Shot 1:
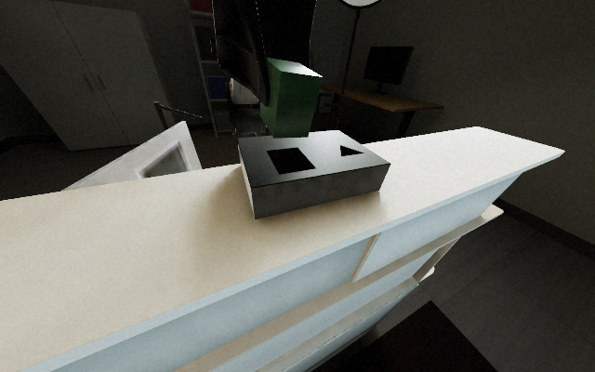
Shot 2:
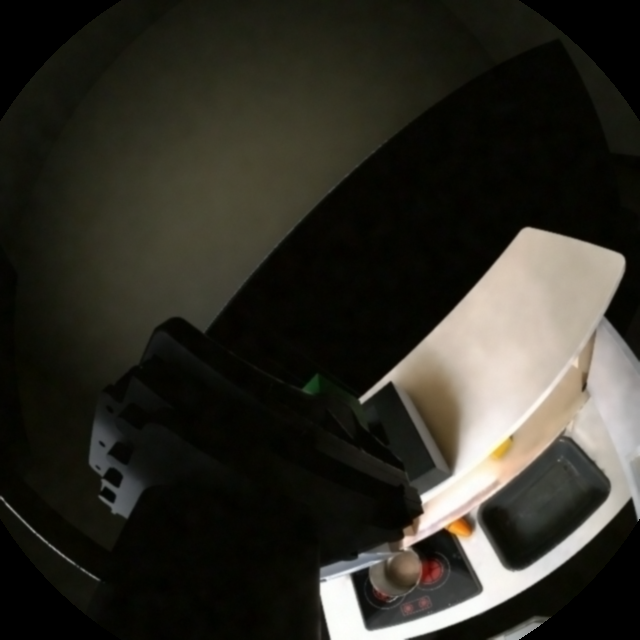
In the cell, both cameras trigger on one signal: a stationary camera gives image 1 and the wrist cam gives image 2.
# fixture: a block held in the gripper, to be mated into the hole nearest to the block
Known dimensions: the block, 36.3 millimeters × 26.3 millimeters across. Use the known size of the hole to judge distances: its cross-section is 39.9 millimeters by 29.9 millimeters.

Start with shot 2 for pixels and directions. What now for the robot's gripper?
Swing the block's back end 9° nearer to the camera, pivoting on its leading end. Roll it 3° clockwise, as seen from its back end. Shift the block 1.9 mm toward the top of the picture and 9.0 mm further from the camera. Then slide it straight in.
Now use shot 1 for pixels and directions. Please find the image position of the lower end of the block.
(282, 126)
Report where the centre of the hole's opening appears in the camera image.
(289, 159)
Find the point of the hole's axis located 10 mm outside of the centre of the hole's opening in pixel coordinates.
(290, 147)
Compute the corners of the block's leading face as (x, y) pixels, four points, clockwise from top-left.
(260, 115), (290, 116), (307, 137), (273, 138)
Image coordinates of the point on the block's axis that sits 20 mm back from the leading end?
(286, 98)
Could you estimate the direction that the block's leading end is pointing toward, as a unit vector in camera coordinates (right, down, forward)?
[-0.19, 0.72, 0.67]
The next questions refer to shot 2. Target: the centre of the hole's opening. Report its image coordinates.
(366, 433)
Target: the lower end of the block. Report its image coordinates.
(351, 428)
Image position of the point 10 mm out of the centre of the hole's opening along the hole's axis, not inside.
(358, 429)
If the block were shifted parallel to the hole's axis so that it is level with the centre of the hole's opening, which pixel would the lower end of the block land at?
(372, 440)
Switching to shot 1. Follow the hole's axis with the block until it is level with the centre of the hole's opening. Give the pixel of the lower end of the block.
(282, 154)
